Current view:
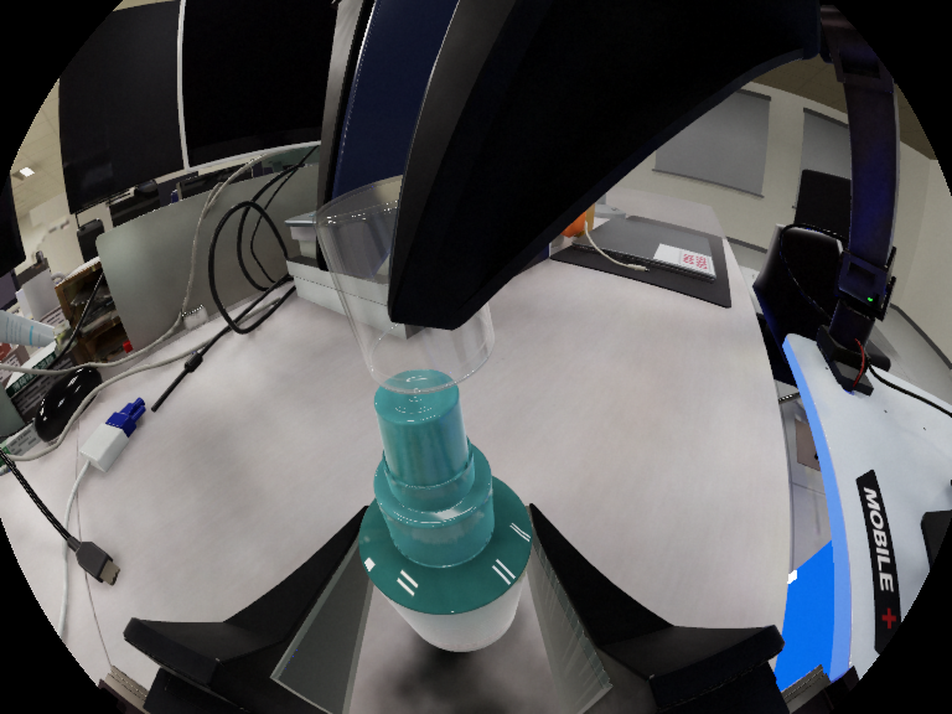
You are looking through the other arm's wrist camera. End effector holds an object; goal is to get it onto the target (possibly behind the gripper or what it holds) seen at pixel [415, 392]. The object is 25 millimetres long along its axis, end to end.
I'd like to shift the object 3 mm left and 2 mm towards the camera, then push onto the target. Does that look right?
Not yet. Swing the object's upper end 9° right and 6° away from the camera, pivoting on its bottom. Then make that move, and guide it straight on.
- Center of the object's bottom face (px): [430, 346]
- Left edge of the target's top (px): [372, 397]
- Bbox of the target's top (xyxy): [372, 367, 459, 422]
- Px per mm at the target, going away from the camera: 3.8
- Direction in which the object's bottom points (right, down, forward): [0.16, 0.75, 0.65]

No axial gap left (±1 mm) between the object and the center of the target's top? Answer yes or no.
No
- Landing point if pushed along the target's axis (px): [434, 383]
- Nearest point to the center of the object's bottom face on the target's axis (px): [409, 354]
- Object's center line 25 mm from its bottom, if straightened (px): [416, 182]
